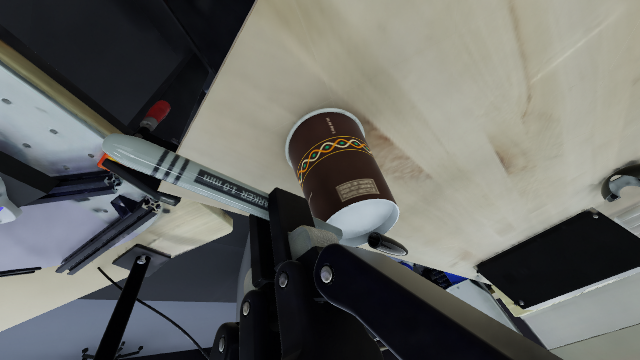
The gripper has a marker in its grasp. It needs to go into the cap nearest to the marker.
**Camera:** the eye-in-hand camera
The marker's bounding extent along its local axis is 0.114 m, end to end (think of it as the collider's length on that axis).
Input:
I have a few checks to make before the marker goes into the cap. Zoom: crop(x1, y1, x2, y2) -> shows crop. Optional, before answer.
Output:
crop(280, 200, 400, 320)
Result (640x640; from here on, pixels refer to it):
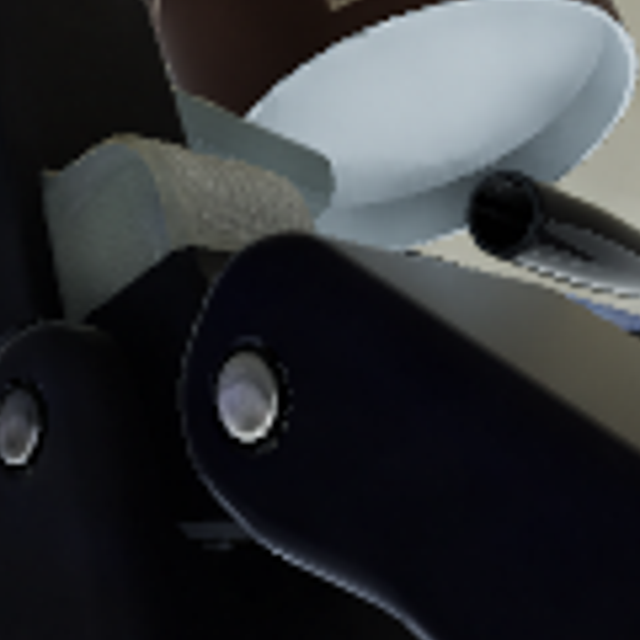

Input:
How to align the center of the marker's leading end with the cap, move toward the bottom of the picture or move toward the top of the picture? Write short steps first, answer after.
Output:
Leading end at [306, 187], cap at [501, 212]
Gap along the axis ≈ 44.5 mm
Pushed straight in, it lands at [514, 260]
Its miss has a component of 40.2 px toward the bottom of the picture
Scale that way ≈ 7.1 px/mm
Offset = 40.2 / 7.1 = 5.7 mm
Answer: up

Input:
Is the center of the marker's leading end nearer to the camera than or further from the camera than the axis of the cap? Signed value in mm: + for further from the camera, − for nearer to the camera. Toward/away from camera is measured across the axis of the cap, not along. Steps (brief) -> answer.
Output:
Leading end at [306, 187], cap at [501, 212]
Gap along the axis ≈ 44.5 mm
Pushed straight in, it lands at [514, 260]
Its miss has a component of 25.6 px nearer to the camera
Scale that way ≈ 6.09 px/mm
Offset = 25.6 / 6.09 = 4.2 mm
Answer: -4.2

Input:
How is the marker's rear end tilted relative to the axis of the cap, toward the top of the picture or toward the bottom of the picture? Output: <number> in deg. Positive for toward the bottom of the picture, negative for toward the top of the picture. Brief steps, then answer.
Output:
Leading end at [306, 187]
10 mm back along its center line: [246, 162]
If it were straight, that would be at [247, 166]
The difference has a component of 3.1 px toward the top of the picture
At about 9.03 px/mm, that's 3.1 / 9.03 = 0.3 mm
Its rear end leans asin(0.3 / 10) = 2° that way, so its leading end points toward the bottom of the picture
Answer: -2
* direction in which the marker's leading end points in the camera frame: [0.72, 0.42, 0.55]
